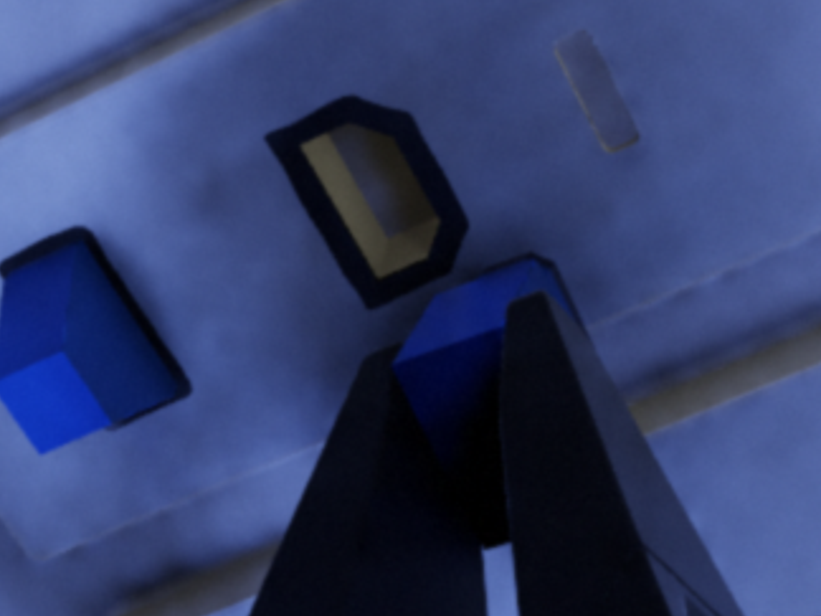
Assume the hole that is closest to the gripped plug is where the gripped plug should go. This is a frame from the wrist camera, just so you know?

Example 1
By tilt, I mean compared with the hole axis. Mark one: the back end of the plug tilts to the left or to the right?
left
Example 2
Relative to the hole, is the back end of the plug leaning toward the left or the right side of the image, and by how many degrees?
Toward the left side, 11 degrees
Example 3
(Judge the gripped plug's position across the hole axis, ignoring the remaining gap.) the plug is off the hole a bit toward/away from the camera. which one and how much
away, 10.1 mm
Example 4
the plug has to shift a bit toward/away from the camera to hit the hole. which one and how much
toward, 10.1 mm
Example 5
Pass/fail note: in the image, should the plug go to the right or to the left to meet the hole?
To the left
